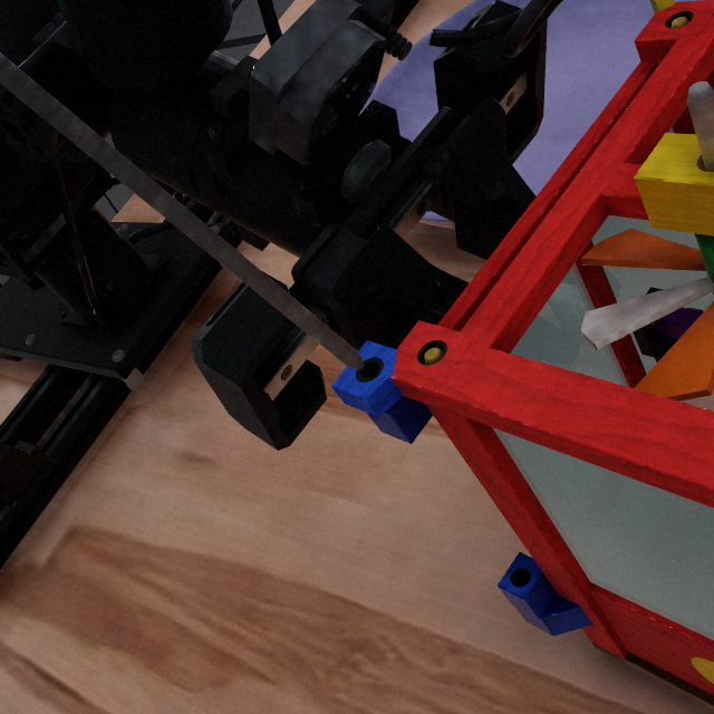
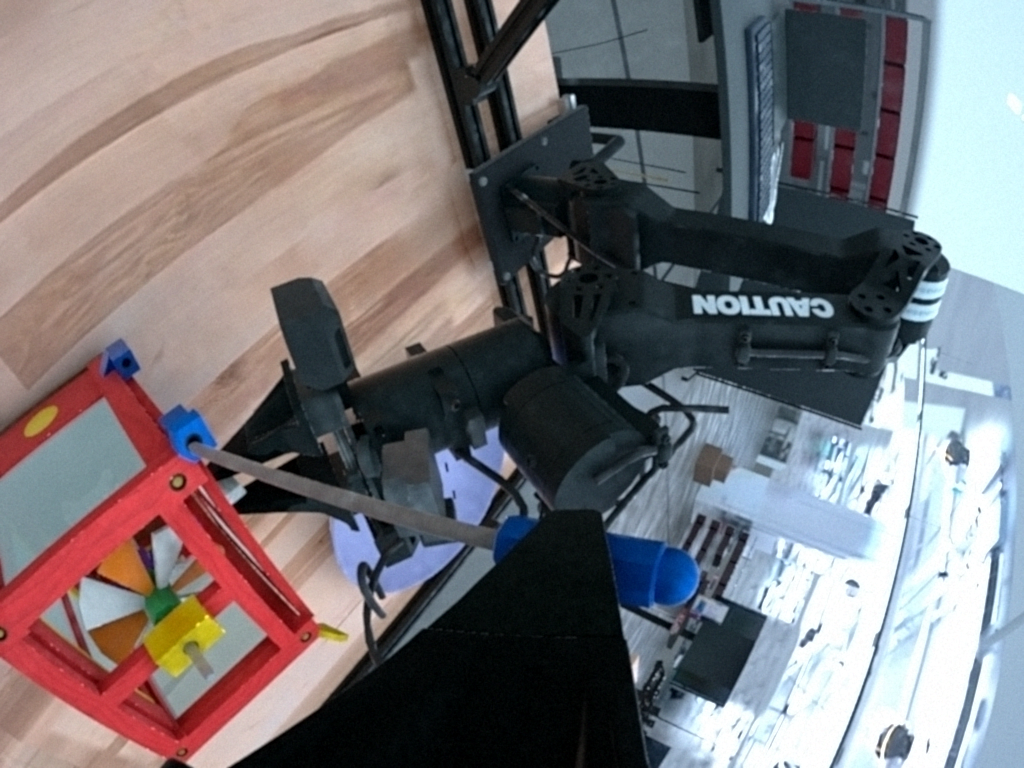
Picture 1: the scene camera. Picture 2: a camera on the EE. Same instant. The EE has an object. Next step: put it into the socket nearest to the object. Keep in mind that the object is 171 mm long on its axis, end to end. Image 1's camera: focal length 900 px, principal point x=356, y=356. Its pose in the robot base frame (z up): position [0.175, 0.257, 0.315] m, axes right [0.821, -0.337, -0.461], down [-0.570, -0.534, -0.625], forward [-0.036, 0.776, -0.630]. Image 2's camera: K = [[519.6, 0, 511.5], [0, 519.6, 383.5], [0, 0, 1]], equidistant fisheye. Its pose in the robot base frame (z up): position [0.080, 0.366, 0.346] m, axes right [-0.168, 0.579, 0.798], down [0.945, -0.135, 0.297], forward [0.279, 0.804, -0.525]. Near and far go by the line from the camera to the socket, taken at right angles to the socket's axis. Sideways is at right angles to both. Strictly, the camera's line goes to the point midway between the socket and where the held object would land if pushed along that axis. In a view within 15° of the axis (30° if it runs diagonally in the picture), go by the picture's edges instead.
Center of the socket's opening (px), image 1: x=369, y=369
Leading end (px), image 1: x=361, y=366
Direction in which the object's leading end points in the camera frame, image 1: [0.66, 0.55, 0.51]
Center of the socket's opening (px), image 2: x=193, y=442
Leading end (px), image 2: x=191, y=446
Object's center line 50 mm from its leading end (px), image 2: x=264, y=473
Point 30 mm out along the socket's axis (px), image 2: x=225, y=476
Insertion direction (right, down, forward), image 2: [-0.80, -0.30, 0.52]
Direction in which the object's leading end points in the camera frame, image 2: [-0.88, -0.07, 0.47]
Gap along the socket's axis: 5 mm
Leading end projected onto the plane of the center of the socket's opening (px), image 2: x=186, y=441
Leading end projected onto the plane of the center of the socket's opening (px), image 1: x=370, y=378
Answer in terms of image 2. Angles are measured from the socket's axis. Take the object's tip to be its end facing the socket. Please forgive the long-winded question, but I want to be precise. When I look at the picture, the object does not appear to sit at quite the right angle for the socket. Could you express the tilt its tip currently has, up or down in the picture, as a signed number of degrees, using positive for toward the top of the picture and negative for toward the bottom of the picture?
-12.8°
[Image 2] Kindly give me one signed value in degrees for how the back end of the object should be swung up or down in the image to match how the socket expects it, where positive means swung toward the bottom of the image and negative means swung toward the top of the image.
+12.8°
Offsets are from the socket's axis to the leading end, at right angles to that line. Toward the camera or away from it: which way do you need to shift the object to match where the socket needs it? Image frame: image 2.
Away
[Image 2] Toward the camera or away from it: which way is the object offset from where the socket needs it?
Toward
